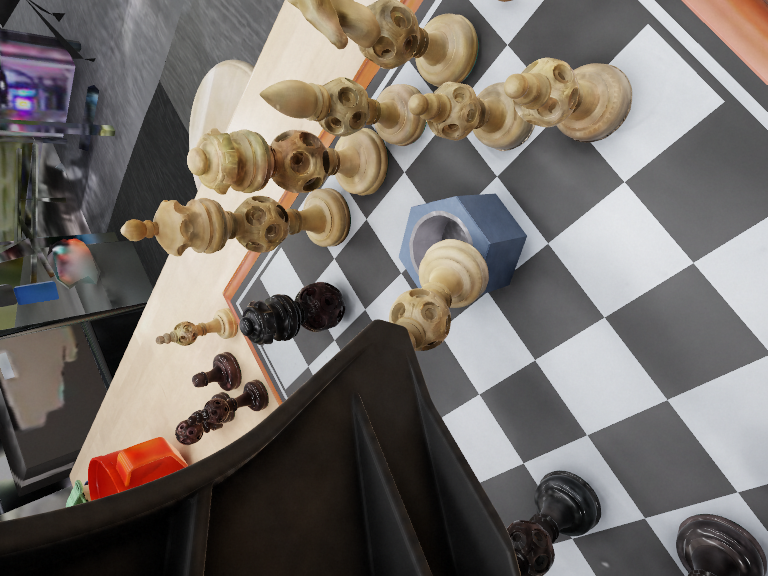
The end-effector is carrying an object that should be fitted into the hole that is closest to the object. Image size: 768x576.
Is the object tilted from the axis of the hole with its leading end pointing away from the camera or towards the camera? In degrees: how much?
Away, 11°
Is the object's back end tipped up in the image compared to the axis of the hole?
No
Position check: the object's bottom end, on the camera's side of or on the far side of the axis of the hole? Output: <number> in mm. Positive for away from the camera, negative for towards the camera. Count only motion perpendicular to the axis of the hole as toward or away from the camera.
-10
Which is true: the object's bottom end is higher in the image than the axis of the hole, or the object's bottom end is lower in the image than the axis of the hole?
Lower
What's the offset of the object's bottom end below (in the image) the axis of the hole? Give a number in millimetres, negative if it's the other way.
10
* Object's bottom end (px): (455, 271)
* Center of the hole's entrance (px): (440, 251)
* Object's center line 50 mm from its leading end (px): (409, 329)
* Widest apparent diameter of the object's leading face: 69 px
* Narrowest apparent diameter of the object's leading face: 59 px
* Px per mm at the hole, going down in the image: 2.3
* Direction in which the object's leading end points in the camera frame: [0.43, -0.42, 0.80]
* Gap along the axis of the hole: 7 mm
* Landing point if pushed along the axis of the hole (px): (464, 268)
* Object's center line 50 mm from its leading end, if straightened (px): (373, 292)
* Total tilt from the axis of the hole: 20°
